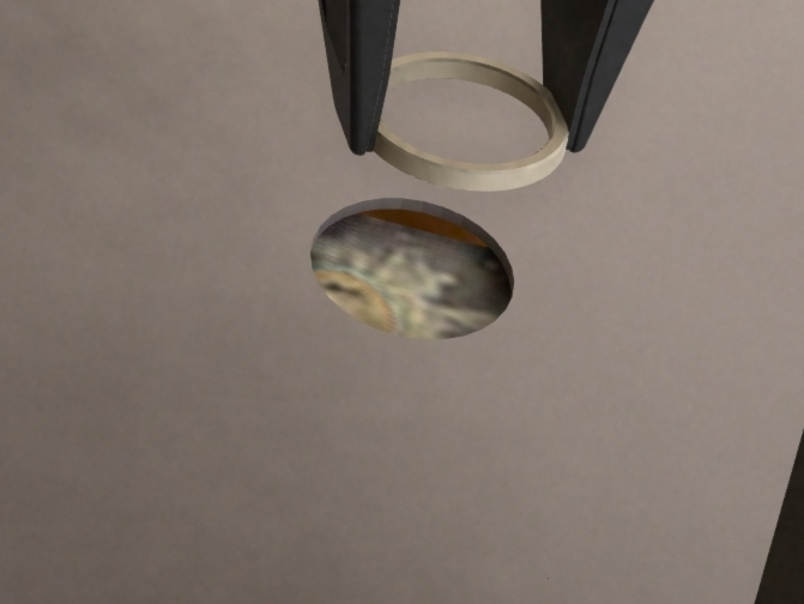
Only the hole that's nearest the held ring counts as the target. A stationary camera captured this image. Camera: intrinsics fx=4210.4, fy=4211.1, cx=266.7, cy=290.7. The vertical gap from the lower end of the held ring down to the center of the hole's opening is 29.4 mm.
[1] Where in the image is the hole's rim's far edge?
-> (429, 202)

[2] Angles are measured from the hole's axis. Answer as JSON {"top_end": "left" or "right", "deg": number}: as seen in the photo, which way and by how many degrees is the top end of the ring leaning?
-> {"top_end": "left", "deg": 2.3}

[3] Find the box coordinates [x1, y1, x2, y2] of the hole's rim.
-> [311, 198, 513, 339]

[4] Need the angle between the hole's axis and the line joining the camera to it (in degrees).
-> 48.8

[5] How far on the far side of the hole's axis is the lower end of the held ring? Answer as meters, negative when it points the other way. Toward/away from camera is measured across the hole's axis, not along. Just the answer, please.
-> -0.002

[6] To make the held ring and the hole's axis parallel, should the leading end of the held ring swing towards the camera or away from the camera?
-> away

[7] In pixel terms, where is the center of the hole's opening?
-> (412, 267)

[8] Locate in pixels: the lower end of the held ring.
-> (460, 129)

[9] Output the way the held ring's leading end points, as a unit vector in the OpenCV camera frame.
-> [-0.14, 0.80, 0.59]

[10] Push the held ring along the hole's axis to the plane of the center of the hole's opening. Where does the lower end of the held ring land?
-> (421, 280)

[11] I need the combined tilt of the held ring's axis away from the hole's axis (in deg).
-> 6.3
